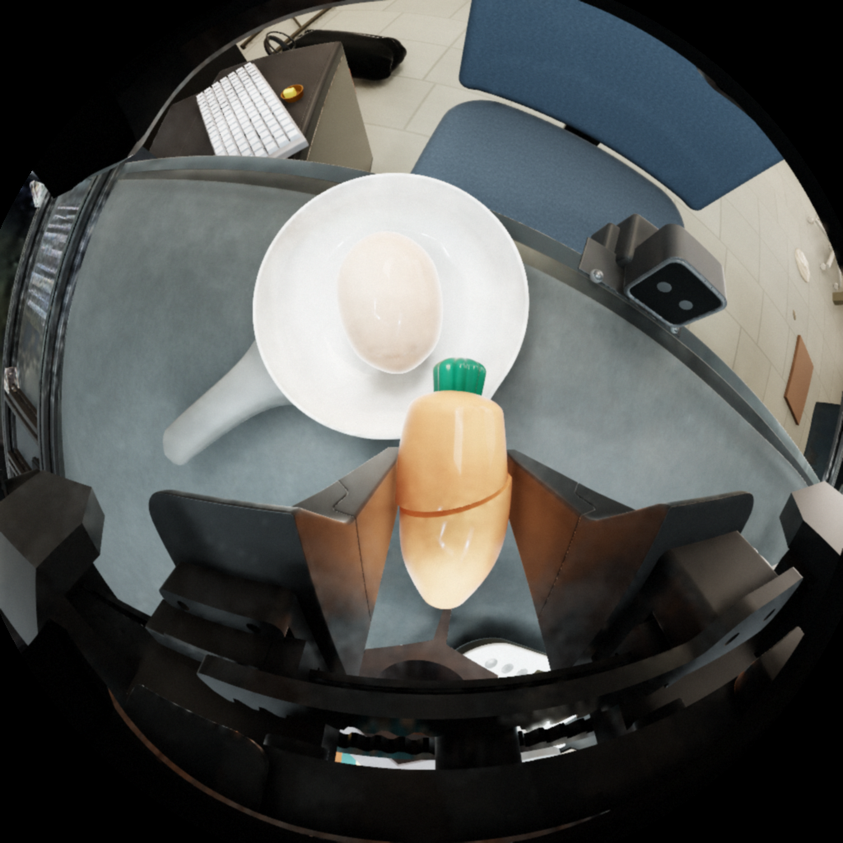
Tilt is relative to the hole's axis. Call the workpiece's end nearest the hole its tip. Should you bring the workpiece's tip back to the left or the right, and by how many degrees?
The left, 2°
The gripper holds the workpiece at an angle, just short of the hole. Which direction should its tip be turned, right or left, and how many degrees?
Left, 2 degrees
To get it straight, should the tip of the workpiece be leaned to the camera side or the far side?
Lean it 12° to the far side.
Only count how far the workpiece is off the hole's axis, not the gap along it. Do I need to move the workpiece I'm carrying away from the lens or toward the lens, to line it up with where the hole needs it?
I need to move it toward the lens.
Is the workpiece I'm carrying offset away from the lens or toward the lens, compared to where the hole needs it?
It's offset away from the lens.
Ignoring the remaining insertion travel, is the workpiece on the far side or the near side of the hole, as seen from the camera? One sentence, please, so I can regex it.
It is on the far side.
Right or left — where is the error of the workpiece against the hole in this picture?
Right
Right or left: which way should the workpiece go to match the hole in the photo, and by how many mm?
Left, 2 mm
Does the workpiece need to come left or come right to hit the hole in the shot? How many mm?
Left, 2 mm
